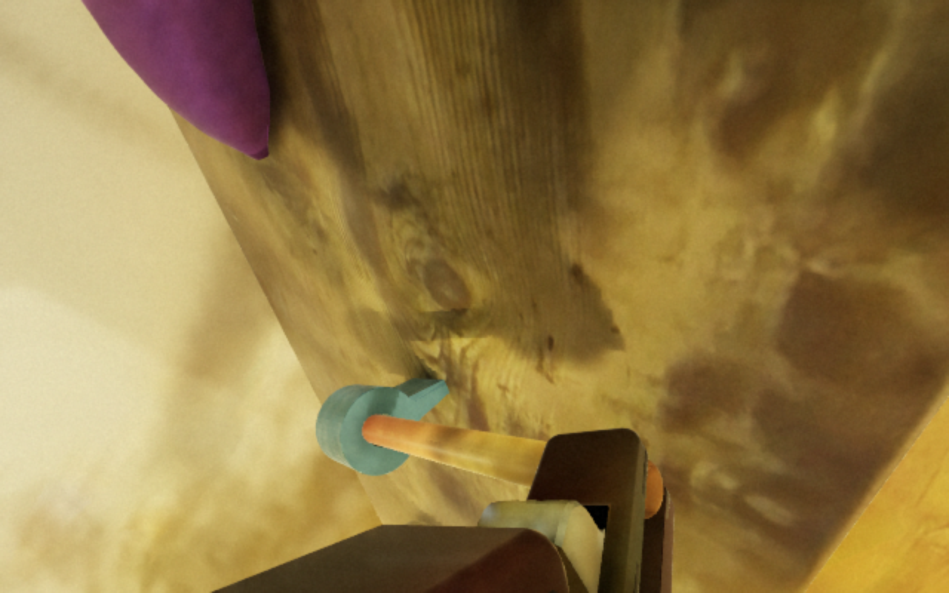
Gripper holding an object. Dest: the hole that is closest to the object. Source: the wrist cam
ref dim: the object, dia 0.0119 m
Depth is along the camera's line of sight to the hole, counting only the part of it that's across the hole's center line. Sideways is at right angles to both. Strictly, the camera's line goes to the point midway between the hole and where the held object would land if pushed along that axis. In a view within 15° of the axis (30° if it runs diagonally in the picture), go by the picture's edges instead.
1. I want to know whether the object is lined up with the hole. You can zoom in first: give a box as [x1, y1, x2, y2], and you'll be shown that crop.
[300, 360, 450, 510]
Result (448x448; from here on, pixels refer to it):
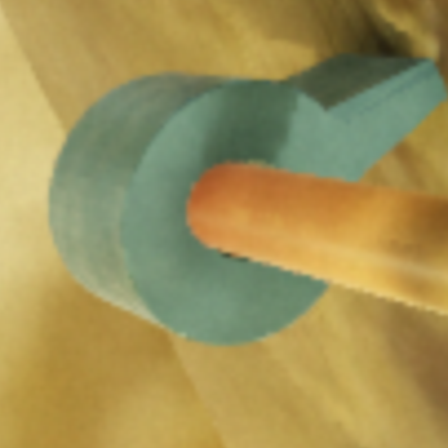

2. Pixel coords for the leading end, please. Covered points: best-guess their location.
(219,203)

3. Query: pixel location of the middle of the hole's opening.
(248,209)

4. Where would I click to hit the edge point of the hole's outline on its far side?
(289,220)

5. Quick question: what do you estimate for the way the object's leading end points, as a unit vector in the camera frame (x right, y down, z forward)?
[-0.63, 0.14, 0.76]

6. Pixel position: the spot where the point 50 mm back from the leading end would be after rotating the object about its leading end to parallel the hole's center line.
(406,252)

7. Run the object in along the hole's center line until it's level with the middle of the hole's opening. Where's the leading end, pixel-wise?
(218,203)

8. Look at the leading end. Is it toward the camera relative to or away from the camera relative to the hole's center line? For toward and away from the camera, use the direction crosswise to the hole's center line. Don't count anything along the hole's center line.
toward

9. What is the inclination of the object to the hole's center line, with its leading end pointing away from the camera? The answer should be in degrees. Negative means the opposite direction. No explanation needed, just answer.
-1

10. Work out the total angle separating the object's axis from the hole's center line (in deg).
1 deg
